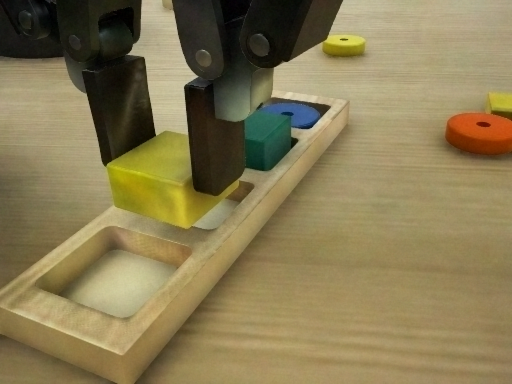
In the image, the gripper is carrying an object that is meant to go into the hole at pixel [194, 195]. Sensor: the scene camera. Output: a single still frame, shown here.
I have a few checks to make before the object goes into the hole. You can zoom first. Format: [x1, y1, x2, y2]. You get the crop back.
[20, 94, 310, 384]
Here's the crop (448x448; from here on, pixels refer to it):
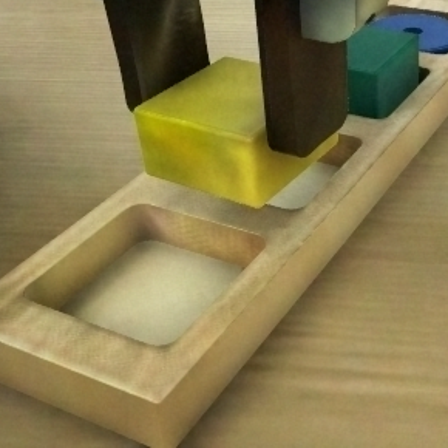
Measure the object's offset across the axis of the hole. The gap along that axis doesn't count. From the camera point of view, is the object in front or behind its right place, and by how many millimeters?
In front, 27.2 mm
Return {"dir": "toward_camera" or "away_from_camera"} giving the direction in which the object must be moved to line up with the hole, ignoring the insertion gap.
{"dir": "away_from_camera"}
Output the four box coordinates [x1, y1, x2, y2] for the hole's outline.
[164, 112, 368, 212]
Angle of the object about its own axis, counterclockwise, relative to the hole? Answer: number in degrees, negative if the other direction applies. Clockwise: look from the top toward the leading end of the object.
-3.9
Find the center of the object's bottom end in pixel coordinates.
(244, 159)
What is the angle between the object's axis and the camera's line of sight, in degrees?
60.6°
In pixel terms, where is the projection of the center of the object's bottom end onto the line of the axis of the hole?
(265, 103)
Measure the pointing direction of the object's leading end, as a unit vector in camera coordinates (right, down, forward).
[0.04, 0.87, 0.49]
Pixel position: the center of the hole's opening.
(270, 157)
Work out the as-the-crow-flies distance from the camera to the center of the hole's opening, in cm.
21.6 cm
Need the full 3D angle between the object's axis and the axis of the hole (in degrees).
1.1°
